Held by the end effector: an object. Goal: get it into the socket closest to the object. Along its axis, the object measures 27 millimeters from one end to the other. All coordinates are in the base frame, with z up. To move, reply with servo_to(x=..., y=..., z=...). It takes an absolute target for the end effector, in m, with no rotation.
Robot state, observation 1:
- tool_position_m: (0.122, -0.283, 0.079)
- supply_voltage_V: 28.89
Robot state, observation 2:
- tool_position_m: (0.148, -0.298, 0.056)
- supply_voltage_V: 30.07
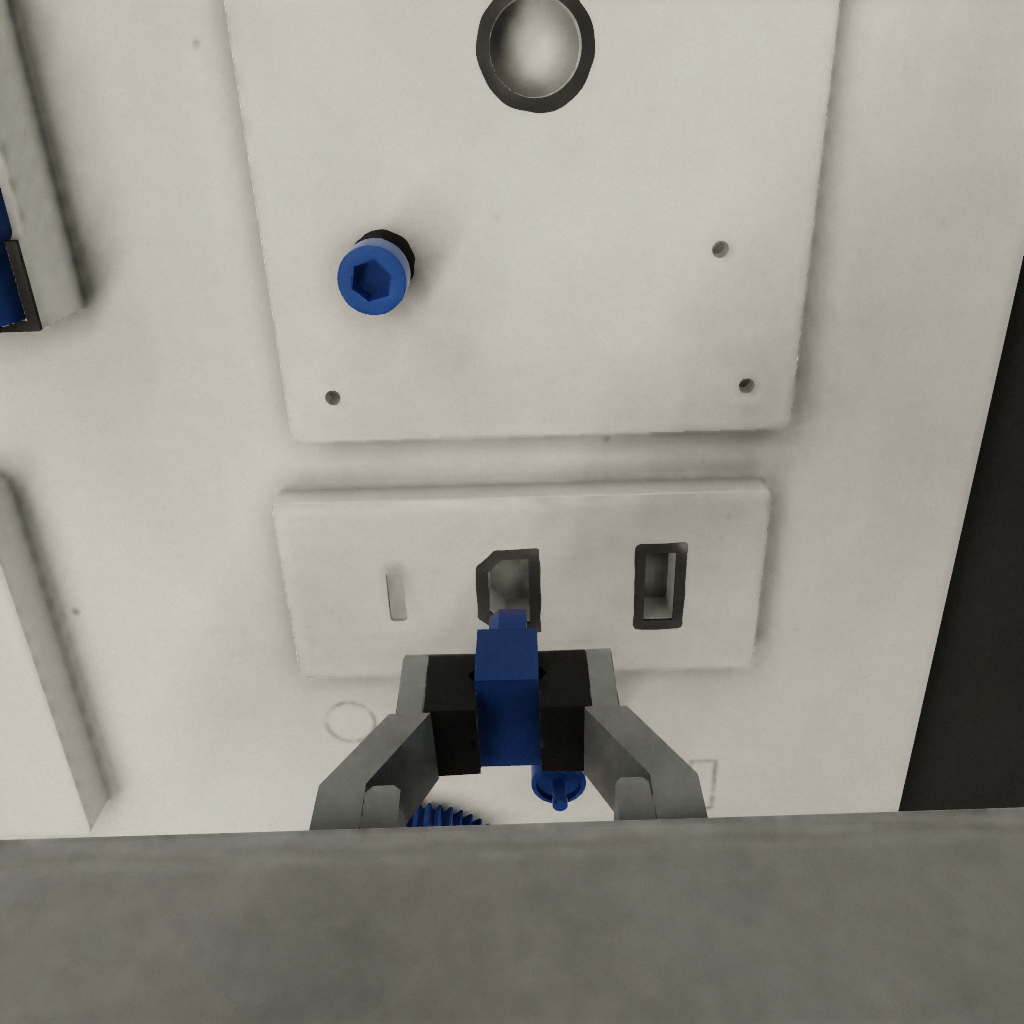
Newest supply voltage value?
30.07 V

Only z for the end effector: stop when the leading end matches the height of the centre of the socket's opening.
servo_to(x=0.148, y=-0.298, z=0.031)

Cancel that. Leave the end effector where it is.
servo_to(x=0.148, y=-0.298, z=0.056)

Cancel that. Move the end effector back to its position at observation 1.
servo_to(x=0.122, y=-0.283, z=0.079)
